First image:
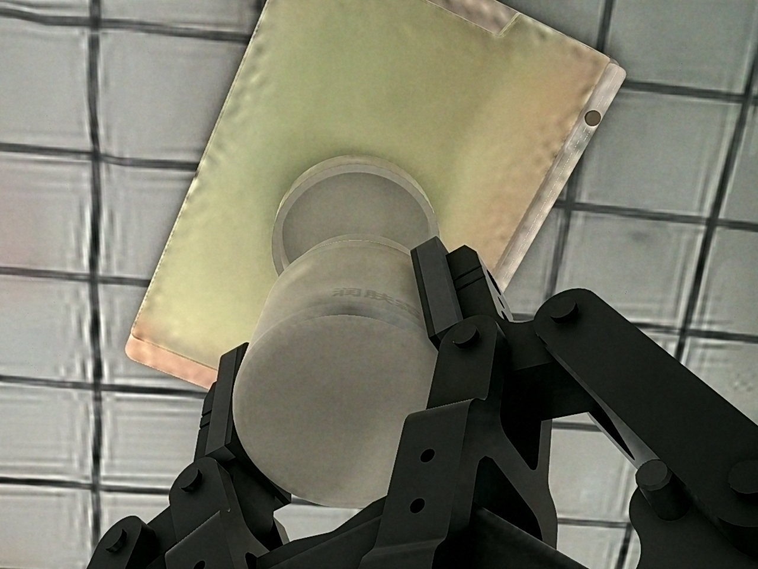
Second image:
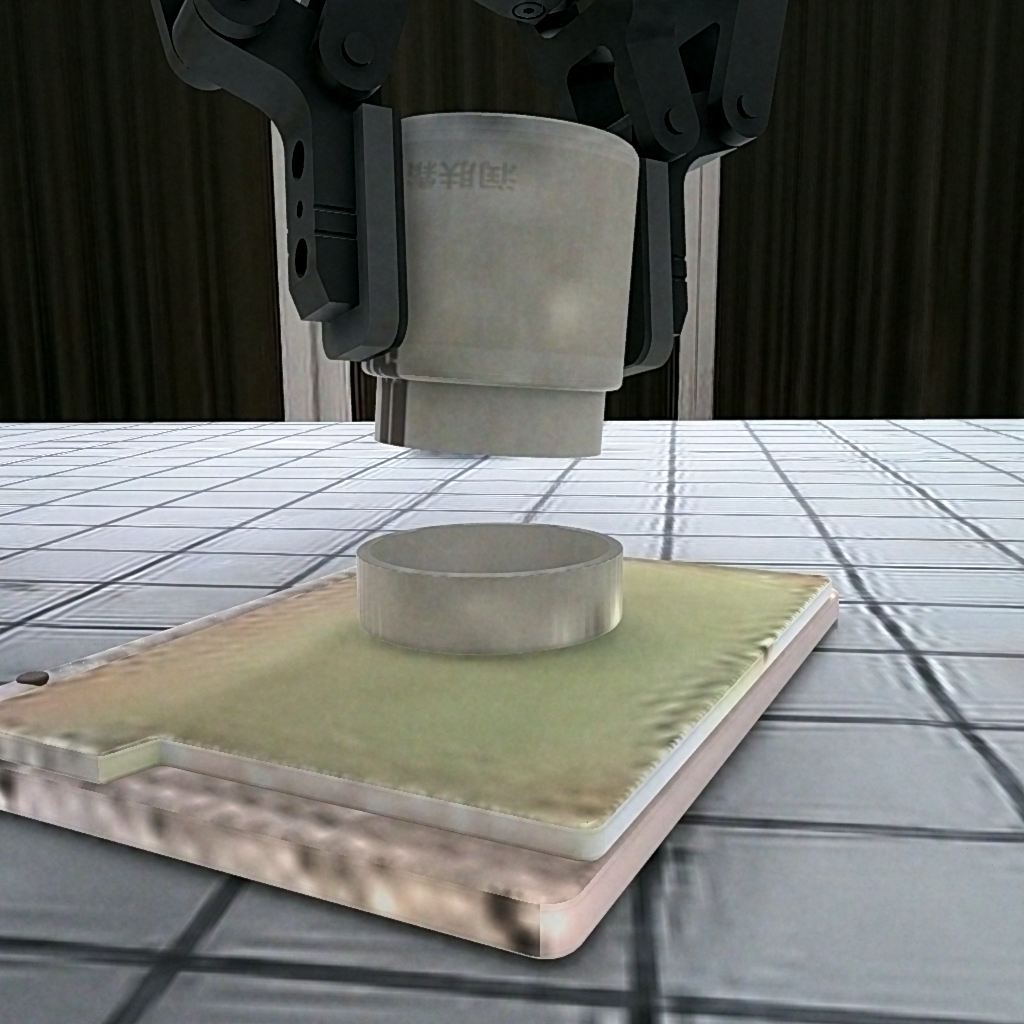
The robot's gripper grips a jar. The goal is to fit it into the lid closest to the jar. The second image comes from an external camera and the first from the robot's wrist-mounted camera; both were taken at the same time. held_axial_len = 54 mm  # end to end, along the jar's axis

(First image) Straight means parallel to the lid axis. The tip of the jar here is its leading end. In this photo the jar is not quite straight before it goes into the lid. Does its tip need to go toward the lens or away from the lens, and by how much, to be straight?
Away from the lens, 1.8°
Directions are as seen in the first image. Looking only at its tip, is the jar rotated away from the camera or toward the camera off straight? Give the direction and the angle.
Toward the camera, 1.8°
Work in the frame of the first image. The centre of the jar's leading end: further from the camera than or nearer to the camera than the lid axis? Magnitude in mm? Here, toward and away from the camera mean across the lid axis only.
12 mm further
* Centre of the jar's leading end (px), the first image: (360, 308)
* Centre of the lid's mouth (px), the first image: (356, 247)
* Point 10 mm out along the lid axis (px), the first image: (356, 259)
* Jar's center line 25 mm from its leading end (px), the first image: (354, 352)
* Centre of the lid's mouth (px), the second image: (489, 546)
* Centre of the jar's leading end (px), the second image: (487, 445)
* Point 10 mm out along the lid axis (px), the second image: (488, 490)
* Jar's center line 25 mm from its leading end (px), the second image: (496, 308)
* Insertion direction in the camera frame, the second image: [0.01, 0.99, 0.17]
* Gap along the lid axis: 17 mm
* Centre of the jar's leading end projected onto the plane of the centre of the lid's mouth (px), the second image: (489, 533)
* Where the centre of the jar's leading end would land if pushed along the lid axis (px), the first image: (359, 285)
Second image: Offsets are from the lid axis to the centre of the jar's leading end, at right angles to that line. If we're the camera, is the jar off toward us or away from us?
away from us
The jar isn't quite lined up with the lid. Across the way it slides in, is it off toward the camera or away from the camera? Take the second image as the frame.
away
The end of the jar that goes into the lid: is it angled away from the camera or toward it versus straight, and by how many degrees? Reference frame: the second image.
Toward the camera, 1.7°
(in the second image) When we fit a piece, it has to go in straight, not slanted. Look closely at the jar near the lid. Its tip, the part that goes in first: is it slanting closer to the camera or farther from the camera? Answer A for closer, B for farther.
A
